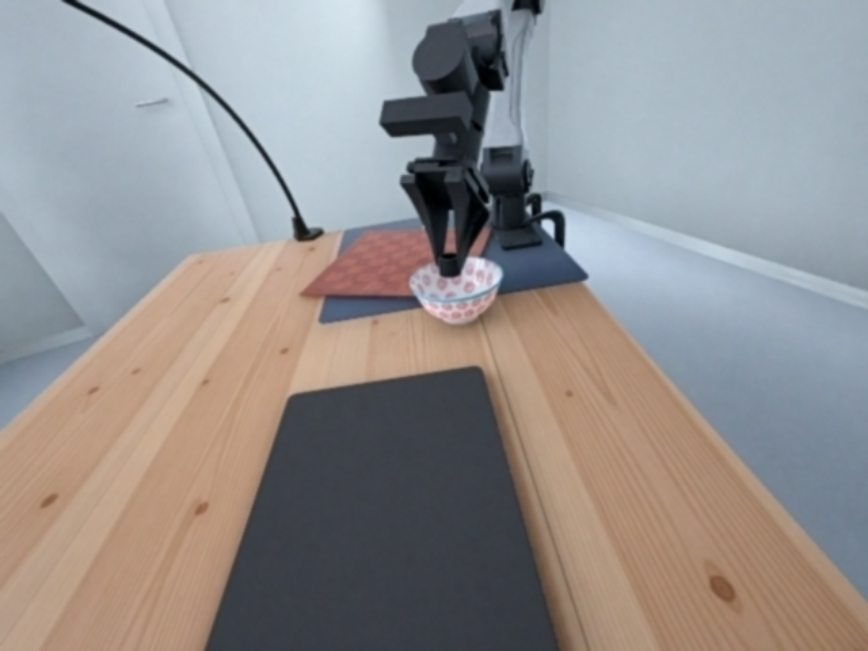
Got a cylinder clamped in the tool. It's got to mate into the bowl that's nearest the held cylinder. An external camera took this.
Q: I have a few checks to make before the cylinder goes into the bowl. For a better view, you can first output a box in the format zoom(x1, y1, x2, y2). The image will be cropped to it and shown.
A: zoom(360, 200, 550, 390)
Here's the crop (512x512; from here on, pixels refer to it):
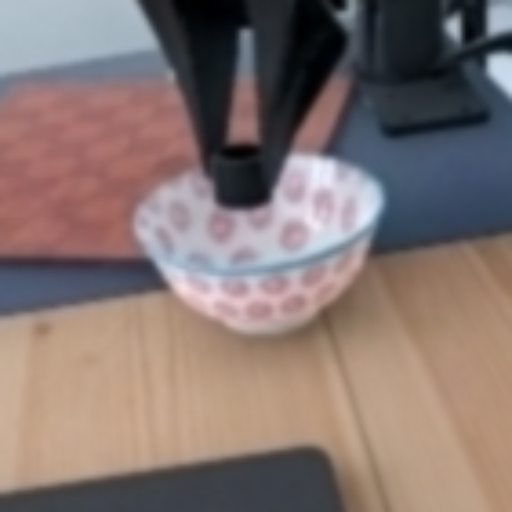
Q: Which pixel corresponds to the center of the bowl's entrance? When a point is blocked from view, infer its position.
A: [258, 205]
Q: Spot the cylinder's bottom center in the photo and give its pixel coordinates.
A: [243, 200]
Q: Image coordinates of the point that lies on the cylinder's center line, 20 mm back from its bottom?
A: [241, 160]
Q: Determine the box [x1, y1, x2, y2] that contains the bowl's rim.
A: [141, 154, 378, 267]
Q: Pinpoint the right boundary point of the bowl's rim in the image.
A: [377, 190]
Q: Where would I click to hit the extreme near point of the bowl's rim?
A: [266, 265]
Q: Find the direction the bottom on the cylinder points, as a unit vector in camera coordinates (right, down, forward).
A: [0.08, 0.88, 0.46]
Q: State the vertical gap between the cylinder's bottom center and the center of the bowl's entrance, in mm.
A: 2.1 mm
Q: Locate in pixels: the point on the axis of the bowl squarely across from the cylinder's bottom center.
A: [257, 202]
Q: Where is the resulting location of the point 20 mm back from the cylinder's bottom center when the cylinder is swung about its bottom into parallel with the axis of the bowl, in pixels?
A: [239, 162]
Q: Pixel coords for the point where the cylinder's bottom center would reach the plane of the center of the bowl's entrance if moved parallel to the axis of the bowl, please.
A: [244, 204]
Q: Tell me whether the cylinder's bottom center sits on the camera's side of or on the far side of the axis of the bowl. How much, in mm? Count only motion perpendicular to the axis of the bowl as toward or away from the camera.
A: Can't tell exactly from this view: somewhere between 3.0 mm to the camera's side and 14.0 mm to the far side. I'd look again from closer, or from another side.
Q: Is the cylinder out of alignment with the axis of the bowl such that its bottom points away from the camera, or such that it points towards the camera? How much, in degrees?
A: towards, 6°
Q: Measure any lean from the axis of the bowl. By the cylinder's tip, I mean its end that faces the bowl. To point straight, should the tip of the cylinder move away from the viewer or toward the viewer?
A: away
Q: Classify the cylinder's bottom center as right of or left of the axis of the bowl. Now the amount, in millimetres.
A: left, 6.5 mm
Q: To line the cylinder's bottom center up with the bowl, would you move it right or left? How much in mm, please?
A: right, 6.5 mm
